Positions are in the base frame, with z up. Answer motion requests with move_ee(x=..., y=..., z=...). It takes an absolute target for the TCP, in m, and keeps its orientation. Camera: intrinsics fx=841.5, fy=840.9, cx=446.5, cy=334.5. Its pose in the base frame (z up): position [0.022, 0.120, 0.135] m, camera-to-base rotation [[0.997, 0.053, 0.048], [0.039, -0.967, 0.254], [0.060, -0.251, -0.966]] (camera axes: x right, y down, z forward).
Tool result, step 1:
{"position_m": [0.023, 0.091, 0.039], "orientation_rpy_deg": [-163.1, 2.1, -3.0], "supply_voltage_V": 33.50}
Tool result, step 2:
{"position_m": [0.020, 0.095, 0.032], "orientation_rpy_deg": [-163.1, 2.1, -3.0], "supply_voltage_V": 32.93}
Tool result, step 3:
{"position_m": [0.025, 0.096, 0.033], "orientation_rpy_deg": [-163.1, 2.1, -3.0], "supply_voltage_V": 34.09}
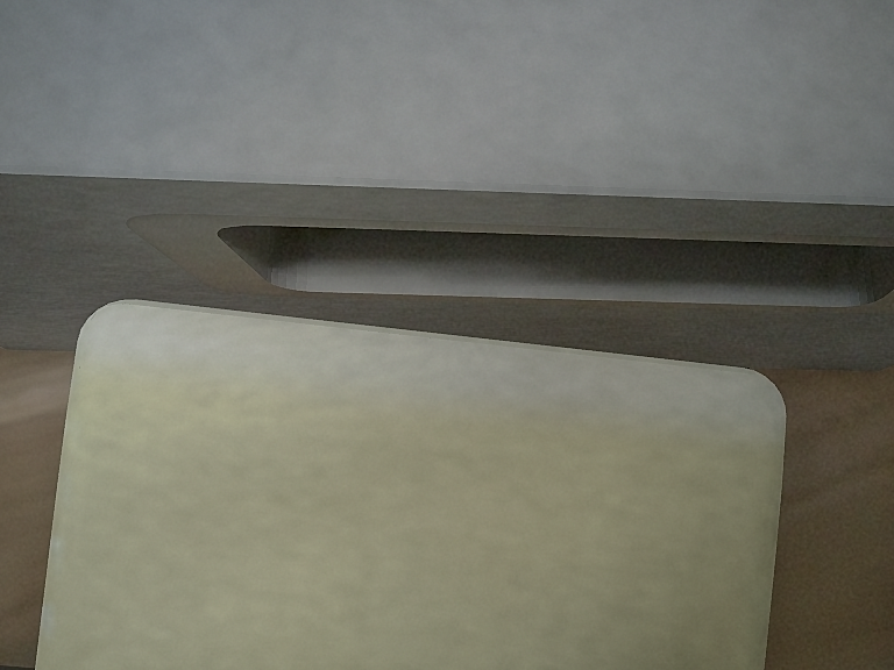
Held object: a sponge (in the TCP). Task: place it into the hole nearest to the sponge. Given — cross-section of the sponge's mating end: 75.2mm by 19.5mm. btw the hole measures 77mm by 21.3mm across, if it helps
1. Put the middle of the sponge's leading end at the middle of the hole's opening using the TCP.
move_ee(x=0.038, y=0.104, z=0.034)

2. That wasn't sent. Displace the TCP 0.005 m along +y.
move_ee(x=0.025, y=0.101, z=0.033)
